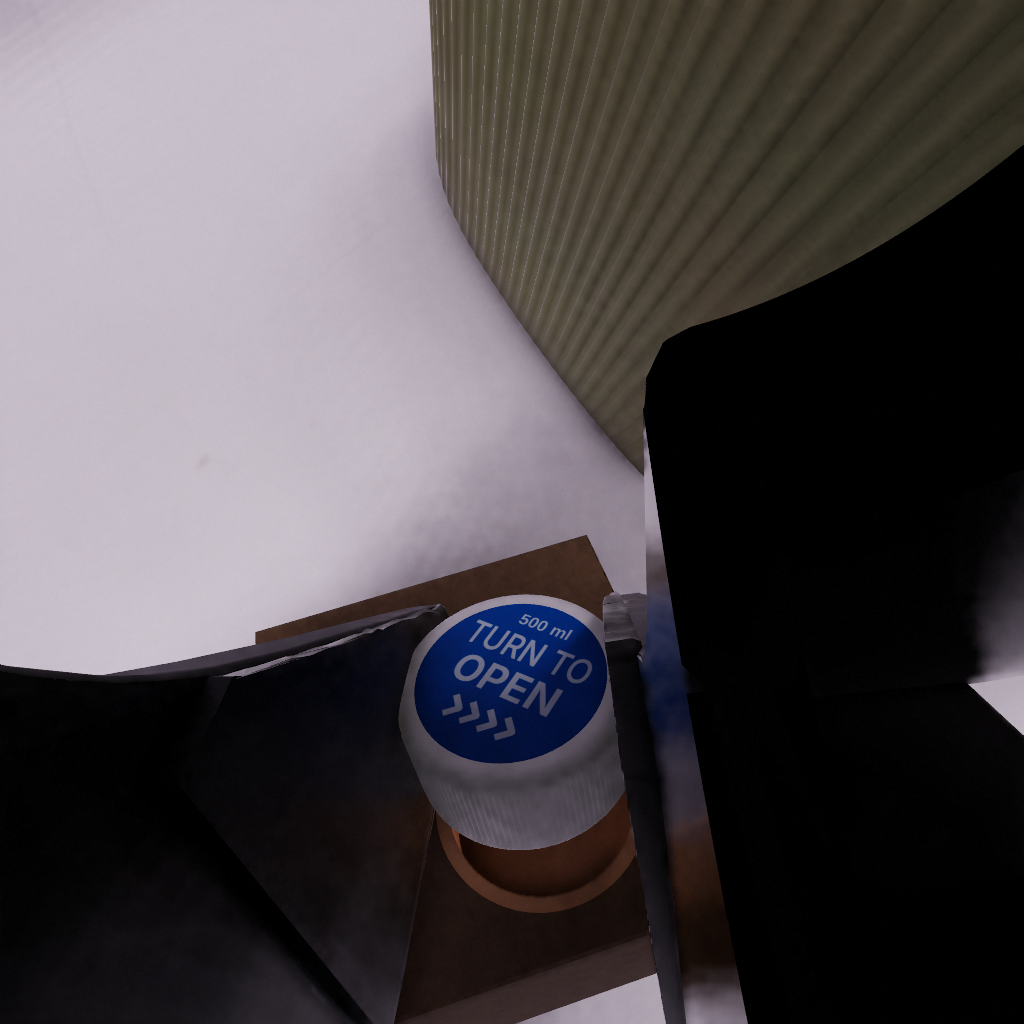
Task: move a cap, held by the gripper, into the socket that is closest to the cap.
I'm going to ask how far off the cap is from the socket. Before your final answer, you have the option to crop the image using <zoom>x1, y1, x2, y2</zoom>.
<zoom>260, 534, 750, 1024</zoom>
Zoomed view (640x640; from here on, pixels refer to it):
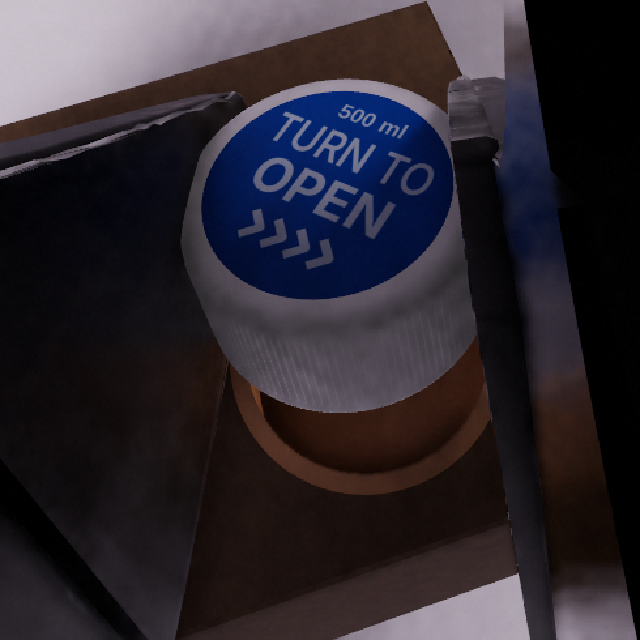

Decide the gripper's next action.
Tilt the cap's back end 7° closer to the camera, pivoting on its leading end. Move the cap 5 mm farther from the camera. Then push it straight in.

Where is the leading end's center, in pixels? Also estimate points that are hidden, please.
(348, 271)

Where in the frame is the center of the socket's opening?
(366, 342)

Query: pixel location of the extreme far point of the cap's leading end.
(321, 163)

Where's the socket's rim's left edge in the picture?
(248, 374)

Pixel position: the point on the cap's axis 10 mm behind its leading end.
(333, 214)

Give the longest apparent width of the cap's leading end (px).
290

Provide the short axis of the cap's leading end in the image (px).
250

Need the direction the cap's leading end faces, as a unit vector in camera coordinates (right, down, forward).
[0.16, 0.77, 0.62]

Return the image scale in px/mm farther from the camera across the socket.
7.4

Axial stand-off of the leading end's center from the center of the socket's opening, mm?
30 mm

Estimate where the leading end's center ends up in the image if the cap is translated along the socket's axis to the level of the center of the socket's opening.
(375, 379)

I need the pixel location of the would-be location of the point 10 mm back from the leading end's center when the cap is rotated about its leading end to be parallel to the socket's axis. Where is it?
(336, 224)
